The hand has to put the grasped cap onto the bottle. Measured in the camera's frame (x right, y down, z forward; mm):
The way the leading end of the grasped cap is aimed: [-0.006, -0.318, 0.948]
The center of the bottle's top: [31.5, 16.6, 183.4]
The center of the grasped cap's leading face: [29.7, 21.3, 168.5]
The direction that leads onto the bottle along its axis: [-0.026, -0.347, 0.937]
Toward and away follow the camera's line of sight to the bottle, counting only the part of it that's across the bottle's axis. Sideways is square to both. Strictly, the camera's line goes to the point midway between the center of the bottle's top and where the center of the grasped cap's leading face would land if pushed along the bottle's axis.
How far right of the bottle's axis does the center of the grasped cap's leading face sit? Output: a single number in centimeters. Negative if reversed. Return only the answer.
-0.18
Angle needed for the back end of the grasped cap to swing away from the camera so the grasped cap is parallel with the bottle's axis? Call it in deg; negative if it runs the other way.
2
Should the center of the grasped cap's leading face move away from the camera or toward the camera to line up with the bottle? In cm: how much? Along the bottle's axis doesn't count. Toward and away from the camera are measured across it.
0.16 cm away
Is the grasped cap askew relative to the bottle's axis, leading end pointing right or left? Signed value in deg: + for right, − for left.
0
